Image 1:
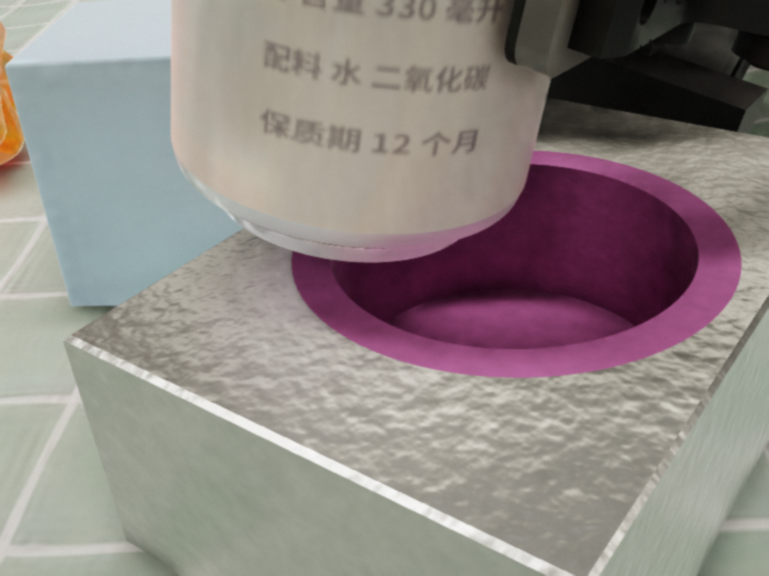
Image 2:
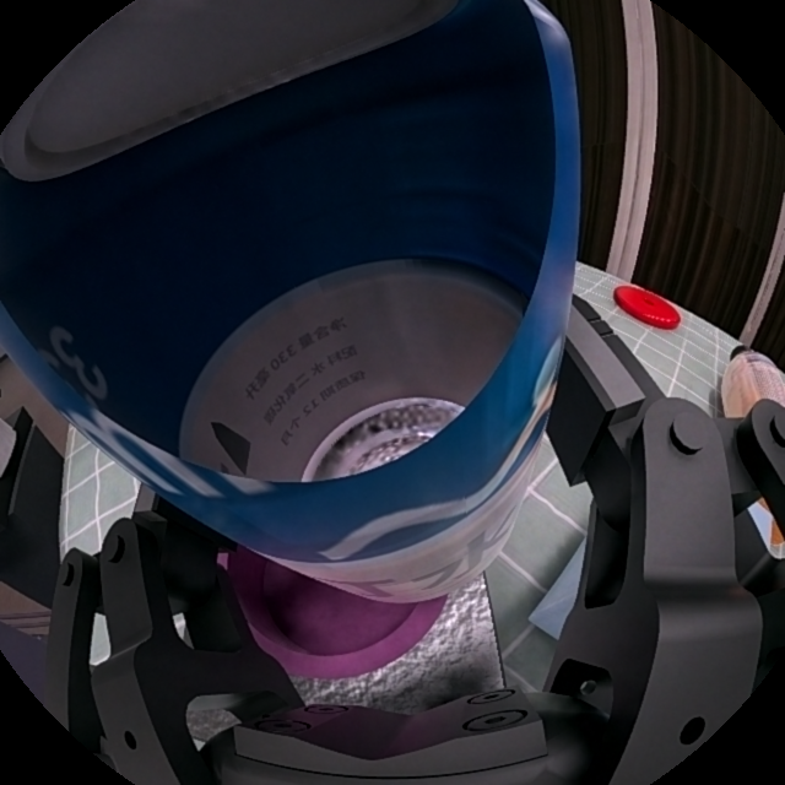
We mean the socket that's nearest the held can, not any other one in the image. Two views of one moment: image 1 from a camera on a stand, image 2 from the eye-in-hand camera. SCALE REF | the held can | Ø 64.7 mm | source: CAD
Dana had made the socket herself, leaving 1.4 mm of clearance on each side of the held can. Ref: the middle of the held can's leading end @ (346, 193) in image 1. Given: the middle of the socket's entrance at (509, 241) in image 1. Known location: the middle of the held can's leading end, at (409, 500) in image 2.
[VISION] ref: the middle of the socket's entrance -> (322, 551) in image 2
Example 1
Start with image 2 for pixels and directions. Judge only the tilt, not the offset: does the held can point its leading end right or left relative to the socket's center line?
Right
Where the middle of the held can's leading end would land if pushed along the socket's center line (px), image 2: (409, 513)
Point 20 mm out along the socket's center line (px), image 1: (510, 142)
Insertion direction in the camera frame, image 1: [0.07, 0.84, 0.54]
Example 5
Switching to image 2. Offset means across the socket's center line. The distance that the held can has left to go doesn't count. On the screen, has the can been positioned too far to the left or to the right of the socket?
It has been positioned too far to the right.
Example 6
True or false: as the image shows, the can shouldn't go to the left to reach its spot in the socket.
False
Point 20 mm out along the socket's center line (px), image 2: (305, 525)
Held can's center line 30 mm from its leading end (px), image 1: (364, 39)
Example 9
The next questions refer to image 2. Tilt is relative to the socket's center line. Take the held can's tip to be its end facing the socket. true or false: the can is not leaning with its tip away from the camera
false
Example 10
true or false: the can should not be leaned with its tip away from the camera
true
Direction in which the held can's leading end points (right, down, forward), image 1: [-0.13, 0.82, 0.55]
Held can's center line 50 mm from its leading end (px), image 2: (361, 396)
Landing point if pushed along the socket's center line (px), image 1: (349, 232)
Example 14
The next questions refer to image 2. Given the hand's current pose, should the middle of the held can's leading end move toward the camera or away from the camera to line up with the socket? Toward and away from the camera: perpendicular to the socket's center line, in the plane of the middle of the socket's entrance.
Toward
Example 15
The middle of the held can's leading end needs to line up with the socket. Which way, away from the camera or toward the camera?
Toward
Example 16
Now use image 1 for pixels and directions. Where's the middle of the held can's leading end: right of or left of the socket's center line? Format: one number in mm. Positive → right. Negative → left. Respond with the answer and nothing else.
-30
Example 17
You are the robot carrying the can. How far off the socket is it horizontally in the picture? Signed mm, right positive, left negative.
-30 mm
